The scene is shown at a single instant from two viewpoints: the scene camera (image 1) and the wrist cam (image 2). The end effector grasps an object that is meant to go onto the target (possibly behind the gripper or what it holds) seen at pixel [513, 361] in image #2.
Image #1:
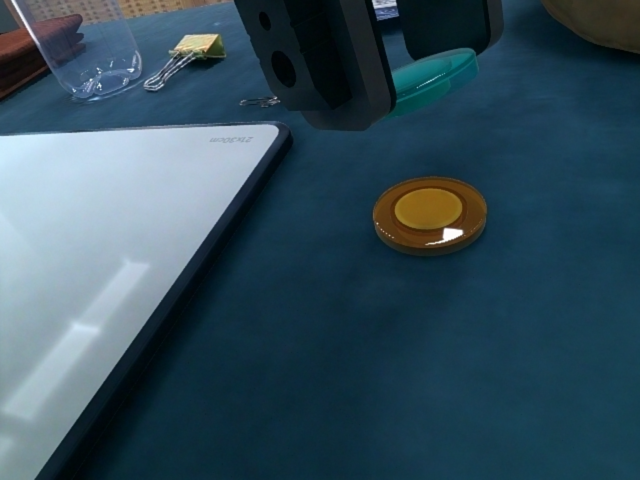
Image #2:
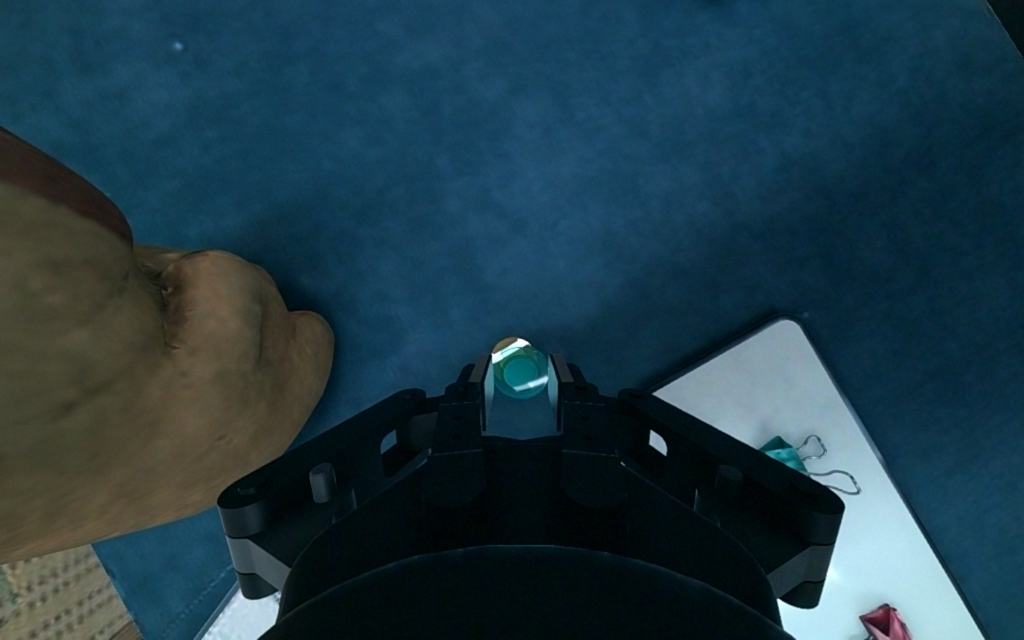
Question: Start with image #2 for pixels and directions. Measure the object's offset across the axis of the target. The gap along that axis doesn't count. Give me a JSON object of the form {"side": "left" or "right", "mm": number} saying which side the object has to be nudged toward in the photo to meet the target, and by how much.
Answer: {"side": "left", "mm": 4}
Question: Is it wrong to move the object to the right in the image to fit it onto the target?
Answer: Yes
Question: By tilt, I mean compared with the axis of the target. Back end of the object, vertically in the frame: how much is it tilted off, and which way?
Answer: 17.8°, down
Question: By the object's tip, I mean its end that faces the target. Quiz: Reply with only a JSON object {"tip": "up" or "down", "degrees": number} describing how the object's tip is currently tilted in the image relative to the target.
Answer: {"tip": "up", "degrees": 17.8}
